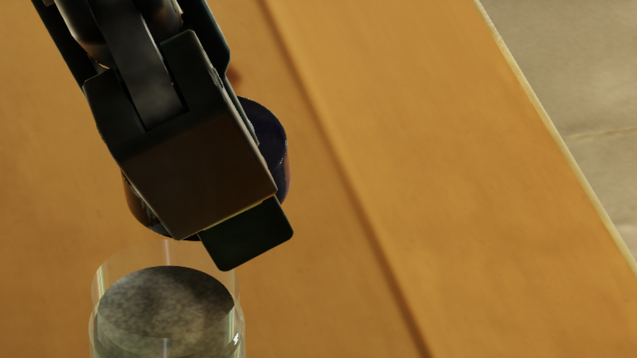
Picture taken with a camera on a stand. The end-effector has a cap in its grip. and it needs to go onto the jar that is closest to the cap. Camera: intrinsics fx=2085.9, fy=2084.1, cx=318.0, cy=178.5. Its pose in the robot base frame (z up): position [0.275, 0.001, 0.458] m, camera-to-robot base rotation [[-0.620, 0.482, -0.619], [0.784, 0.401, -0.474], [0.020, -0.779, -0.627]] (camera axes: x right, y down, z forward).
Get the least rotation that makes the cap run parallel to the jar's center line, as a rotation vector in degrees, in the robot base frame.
[-2, -7, 0]

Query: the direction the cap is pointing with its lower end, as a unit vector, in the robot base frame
[-0.12, 0.04, -0.99]

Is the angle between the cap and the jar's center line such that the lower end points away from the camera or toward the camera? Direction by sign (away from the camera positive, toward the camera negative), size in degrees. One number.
4

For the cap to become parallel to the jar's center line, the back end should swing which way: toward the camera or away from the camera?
Away

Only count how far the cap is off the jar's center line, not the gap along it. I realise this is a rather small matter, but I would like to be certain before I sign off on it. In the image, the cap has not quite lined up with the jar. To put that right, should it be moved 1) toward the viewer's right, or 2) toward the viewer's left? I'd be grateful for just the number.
2

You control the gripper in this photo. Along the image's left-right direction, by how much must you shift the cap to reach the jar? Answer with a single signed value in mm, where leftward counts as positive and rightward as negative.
+12.0 mm

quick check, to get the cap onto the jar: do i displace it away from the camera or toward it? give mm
toward the camera, 19.5 mm

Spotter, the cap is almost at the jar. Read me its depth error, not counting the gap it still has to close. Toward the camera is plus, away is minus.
-19.5 mm

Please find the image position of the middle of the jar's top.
(166, 310)

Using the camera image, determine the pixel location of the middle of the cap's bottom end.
(208, 183)

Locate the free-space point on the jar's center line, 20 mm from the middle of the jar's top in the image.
(164, 253)

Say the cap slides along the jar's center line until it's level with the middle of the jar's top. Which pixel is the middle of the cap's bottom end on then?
(209, 261)
